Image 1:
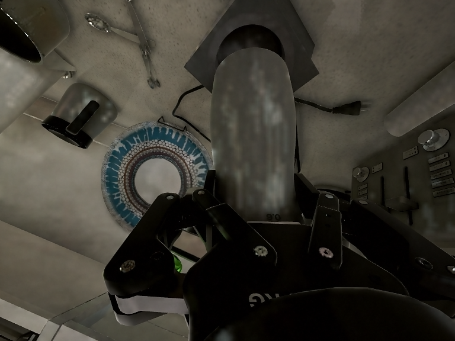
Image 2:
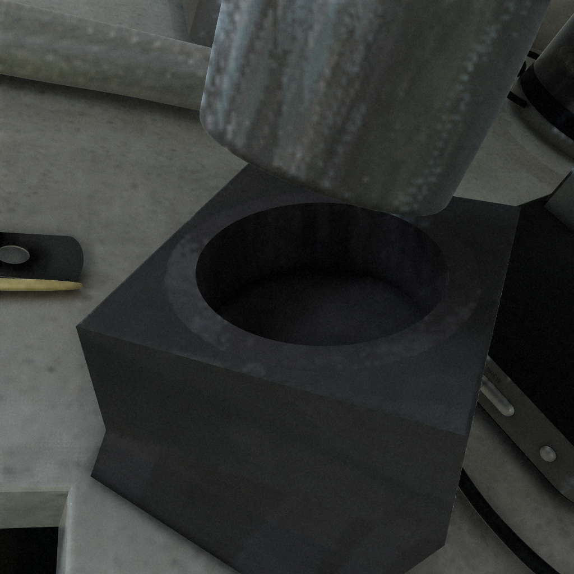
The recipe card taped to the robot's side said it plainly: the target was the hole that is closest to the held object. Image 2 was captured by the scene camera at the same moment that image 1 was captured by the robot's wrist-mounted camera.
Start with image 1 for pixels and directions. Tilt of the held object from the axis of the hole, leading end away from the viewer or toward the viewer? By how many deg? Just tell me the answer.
toward, 23.0°

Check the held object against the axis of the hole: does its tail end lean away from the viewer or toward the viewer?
away

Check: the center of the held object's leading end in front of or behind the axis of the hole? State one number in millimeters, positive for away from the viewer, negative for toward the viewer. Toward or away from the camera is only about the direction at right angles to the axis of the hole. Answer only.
0.4
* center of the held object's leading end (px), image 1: (250, 80)
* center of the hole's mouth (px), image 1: (249, 67)
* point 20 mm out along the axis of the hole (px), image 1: (249, 74)
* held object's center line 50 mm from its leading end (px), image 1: (251, 118)
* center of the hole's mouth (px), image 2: (321, 262)
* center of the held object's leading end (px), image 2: (322, 163)
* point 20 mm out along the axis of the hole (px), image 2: (321, 211)
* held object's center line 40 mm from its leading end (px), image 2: (370, 31)
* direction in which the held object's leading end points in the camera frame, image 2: [-0.32, 0.86, 0.40]
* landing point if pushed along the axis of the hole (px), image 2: (321, 261)
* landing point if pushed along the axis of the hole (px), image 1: (249, 68)
